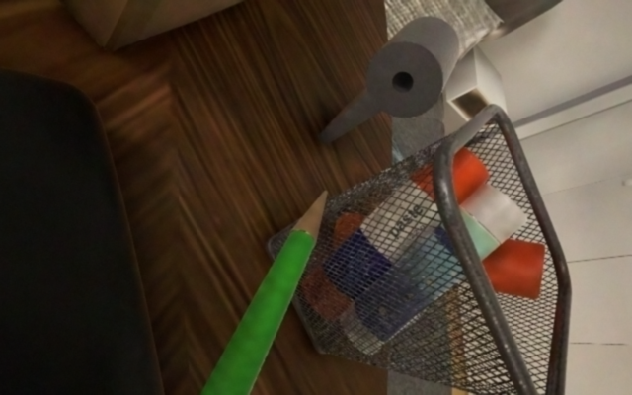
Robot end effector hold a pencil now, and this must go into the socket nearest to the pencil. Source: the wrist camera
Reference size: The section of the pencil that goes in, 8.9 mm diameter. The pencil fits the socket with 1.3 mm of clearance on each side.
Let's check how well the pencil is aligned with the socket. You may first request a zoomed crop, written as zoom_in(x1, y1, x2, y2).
zoom_in(230, 30, 460, 260)
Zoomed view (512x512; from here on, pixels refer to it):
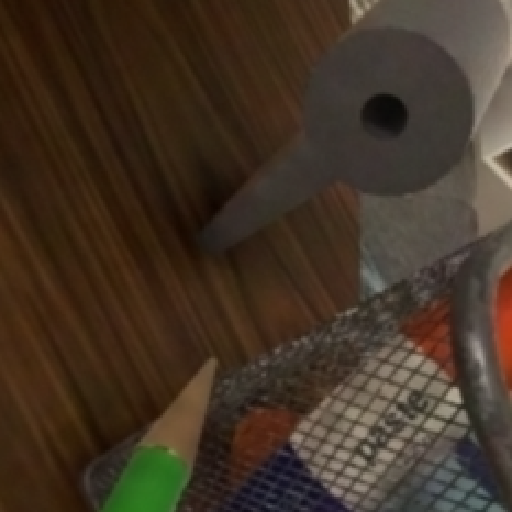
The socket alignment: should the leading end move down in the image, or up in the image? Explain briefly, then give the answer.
Leading end at (213, 360), socket at (383, 117)
Gap along the axis ≈ 95.7 mm
Pushed straight in, it lands at (376, 134)
Its miss has a component of 18.8 px down in the image
Scale that way ≈ 4.0 px/mm
Offset = 18.8 / 4.0 = 4.7 mm
Answer: up
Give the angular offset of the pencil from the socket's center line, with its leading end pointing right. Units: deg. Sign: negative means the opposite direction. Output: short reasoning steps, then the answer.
Leading end at (213, 360)
30 mm back along its center line: (147, 494)
If it were straight, that would be at (120, 489)
The difference has a component of 27.8 px right
At about 6.97 px/mm, that's 27.8 / 6.97 = 4.0 mm
Its rear end leans asin(4.0 / 30) = 8° that way, so its leading end points left
Answer: -8
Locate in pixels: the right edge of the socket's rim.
(407, 121)
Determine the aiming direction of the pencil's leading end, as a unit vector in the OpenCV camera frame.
[0.32, -0.61, 0.73]
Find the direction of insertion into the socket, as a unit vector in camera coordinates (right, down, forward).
[0.44, -0.59, 0.67]
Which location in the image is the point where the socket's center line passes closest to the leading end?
(220, 339)
